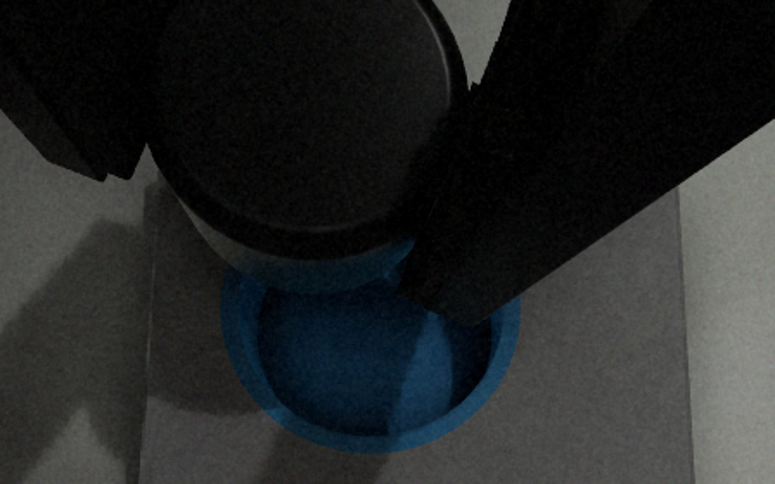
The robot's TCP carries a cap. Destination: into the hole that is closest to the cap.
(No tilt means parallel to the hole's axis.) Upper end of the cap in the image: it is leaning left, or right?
right
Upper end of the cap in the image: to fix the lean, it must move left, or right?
left
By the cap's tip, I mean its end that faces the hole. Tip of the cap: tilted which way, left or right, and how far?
4° to the left
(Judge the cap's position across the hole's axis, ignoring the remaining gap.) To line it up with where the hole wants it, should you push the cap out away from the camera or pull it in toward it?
Pull in
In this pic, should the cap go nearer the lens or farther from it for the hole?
Nearer
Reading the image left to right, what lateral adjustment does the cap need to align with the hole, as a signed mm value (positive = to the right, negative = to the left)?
+4.3 mm
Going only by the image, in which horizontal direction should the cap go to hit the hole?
Rightward
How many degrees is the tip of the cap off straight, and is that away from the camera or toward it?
10°, away from the camera
